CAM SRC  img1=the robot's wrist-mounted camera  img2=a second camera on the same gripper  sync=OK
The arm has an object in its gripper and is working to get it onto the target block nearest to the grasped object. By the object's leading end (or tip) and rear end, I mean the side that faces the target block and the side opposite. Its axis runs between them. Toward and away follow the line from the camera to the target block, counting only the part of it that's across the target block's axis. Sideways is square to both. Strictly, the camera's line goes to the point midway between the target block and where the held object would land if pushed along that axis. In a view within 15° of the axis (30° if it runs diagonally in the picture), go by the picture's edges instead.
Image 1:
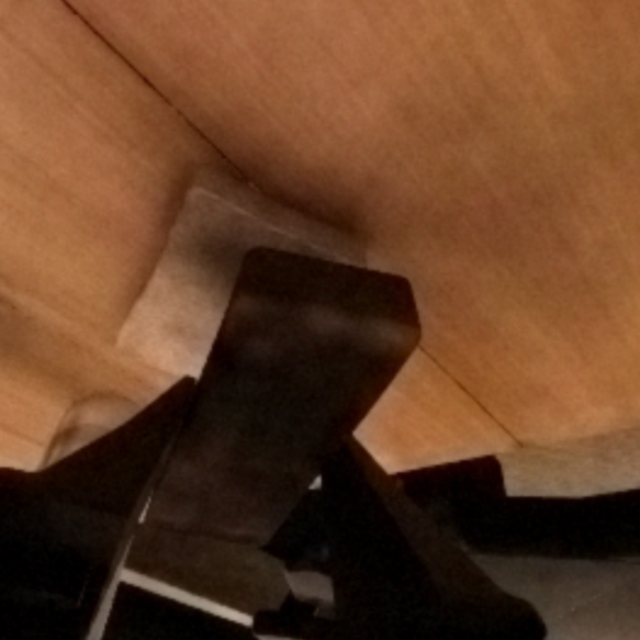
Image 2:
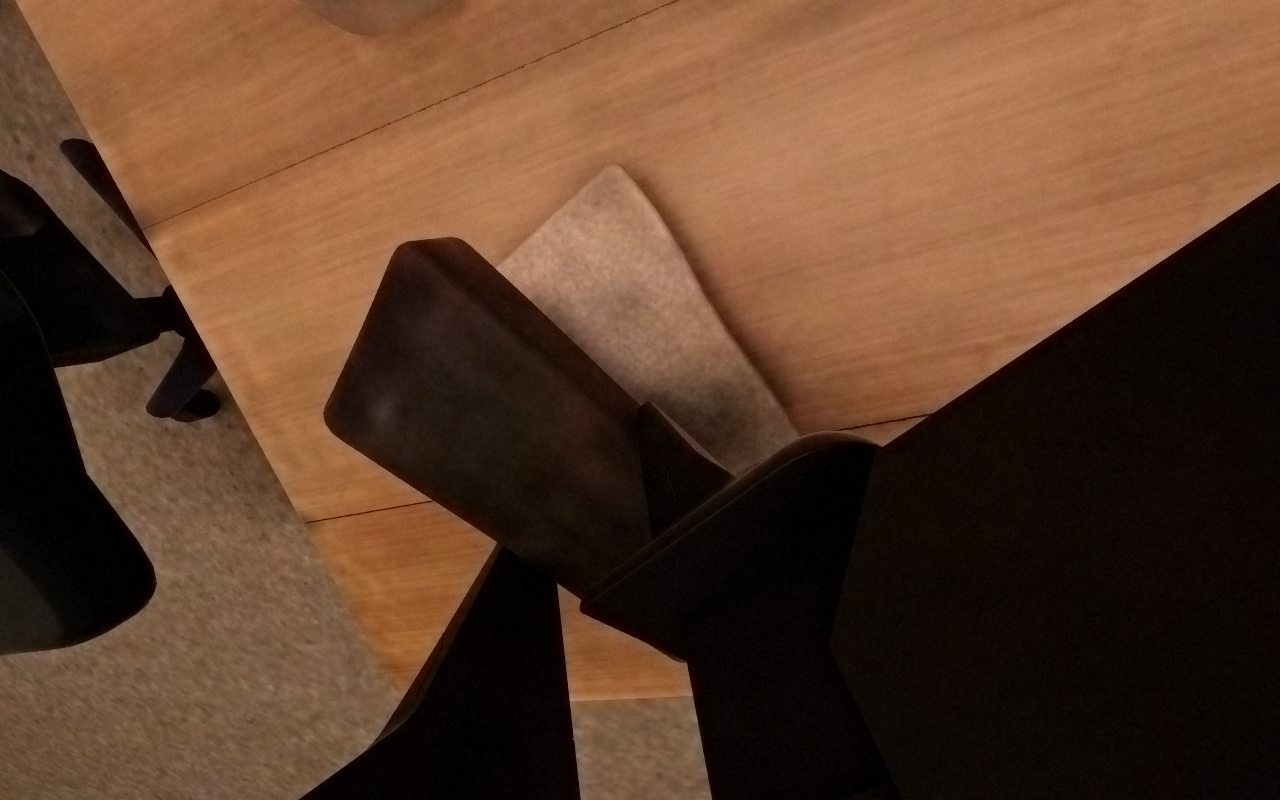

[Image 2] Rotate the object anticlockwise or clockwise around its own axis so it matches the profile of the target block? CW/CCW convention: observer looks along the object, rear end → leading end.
Clockwise

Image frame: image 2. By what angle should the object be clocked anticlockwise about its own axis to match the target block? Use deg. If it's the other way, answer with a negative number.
-8.5

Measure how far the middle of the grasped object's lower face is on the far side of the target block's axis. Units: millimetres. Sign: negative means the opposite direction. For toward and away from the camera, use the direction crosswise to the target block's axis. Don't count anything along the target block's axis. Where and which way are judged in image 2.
+23

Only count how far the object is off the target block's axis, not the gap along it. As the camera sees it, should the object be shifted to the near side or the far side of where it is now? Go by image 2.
the near side

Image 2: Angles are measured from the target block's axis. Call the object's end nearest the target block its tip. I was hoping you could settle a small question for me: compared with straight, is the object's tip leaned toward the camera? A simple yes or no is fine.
Yes

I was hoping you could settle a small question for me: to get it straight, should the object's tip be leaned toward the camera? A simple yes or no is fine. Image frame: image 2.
No

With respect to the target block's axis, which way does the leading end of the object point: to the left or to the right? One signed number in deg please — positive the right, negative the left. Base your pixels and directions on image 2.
-11.1

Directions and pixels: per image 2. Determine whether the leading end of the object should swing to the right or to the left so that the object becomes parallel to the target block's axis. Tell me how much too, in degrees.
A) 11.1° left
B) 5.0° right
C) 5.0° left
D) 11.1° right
D

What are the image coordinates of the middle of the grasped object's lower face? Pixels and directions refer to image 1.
(264, 390)

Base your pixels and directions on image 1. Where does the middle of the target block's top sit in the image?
(221, 319)

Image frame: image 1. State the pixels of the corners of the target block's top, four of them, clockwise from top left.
(188, 188), (370, 275), (241, 401), (109, 352)

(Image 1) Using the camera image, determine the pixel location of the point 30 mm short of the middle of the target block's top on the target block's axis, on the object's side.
(204, 382)

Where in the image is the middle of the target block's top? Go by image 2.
(634, 366)

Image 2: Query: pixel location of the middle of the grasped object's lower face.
(591, 457)

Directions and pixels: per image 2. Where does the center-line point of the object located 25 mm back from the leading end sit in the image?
(580, 512)

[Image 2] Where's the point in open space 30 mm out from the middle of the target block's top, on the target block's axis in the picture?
(618, 390)

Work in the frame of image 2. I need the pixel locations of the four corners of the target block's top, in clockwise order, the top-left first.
(464, 290), (618, 155), (804, 442), (646, 525)

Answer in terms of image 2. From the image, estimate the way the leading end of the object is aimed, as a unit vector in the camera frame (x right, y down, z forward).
[-0.01, -0.43, 0.90]

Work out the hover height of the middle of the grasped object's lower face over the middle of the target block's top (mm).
32 mm

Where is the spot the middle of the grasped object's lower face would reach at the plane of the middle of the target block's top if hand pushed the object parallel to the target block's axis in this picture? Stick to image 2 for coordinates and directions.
(612, 420)

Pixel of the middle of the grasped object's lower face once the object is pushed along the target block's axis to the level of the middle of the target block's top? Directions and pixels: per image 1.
(275, 322)
